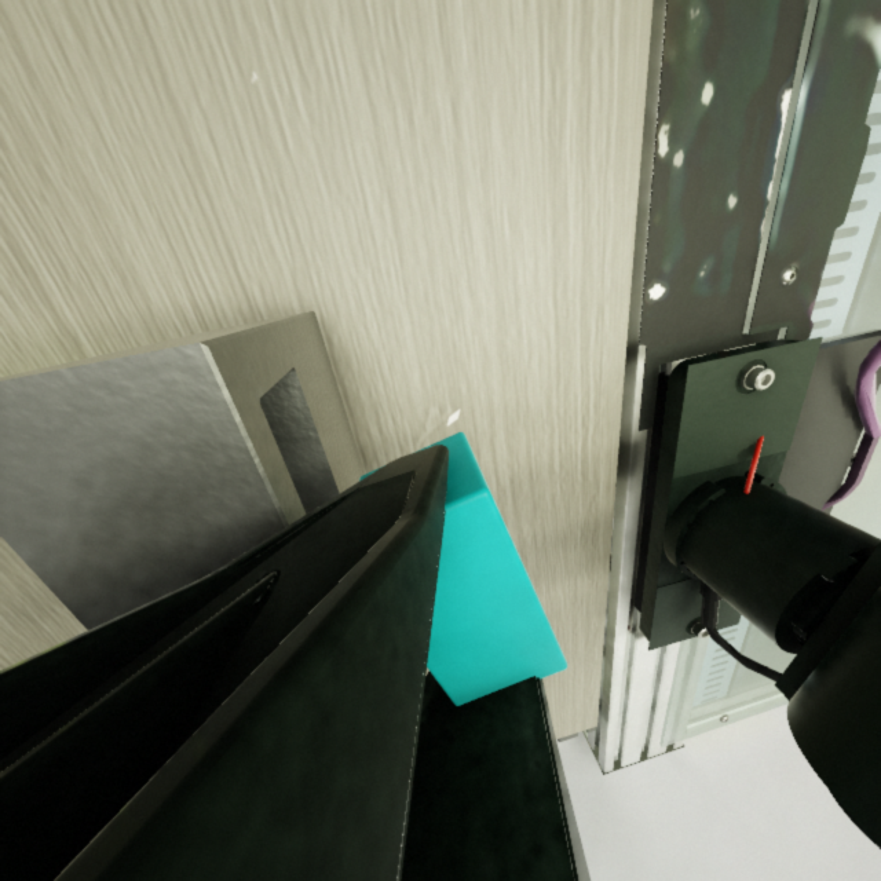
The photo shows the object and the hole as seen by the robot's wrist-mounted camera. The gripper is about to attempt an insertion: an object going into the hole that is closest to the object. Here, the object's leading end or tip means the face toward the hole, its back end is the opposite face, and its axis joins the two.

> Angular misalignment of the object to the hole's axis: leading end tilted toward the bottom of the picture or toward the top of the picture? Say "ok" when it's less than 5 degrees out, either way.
Down
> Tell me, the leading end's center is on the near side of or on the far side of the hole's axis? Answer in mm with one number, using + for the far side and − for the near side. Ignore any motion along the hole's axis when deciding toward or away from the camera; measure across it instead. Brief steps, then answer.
Leading end at (407, 591), hole at (320, 485)
Gap along the axis ≈ 16.1 mm
Pushed straight in, it lands at (335, 611)
Its miss has a component of 6.1 px to the near side
Scale that way ≈ 1.23 px/mm
Offset = 6.1 / 1.23 = 5.0 mm
So: -5.0
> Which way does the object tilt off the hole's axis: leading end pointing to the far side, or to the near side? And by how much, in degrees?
12 degrees to the far side
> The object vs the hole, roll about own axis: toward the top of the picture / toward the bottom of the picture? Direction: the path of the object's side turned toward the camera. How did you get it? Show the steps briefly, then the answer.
Across its leading end, its midline runs from (350, 507) to (450, 655)
Matched to the hole, that would run from (349, 509) to (450, 652)
So it's rolled about 2° toward the top of the picture
So: Up
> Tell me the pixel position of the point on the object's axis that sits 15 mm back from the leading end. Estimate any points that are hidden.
(468, 565)
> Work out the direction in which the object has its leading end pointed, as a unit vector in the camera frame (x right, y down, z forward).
[-0.91, 0.41, 0.08]
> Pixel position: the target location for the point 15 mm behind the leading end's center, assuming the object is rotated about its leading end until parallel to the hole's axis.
(471, 573)
